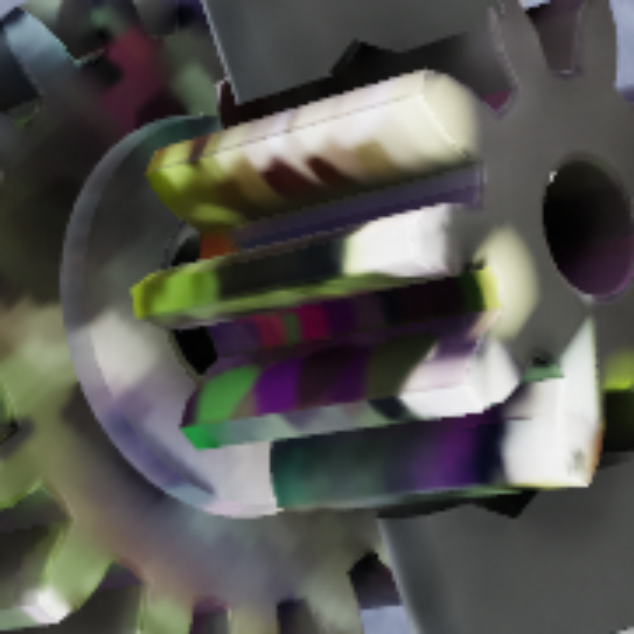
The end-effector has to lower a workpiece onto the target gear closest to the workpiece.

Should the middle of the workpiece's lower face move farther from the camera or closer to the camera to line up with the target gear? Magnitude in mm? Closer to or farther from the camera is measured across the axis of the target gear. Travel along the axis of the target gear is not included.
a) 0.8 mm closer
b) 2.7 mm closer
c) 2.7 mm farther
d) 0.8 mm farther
b
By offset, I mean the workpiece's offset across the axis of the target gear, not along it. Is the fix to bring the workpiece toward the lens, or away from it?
Toward the lens, 2.7 mm.
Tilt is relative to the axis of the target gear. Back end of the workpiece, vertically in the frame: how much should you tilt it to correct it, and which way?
4°, up
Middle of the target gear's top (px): (245, 306)
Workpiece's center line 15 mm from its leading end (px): (467, 254)
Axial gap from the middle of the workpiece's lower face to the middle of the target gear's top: 3.2 mm
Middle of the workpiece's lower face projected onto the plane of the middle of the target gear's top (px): (273, 297)
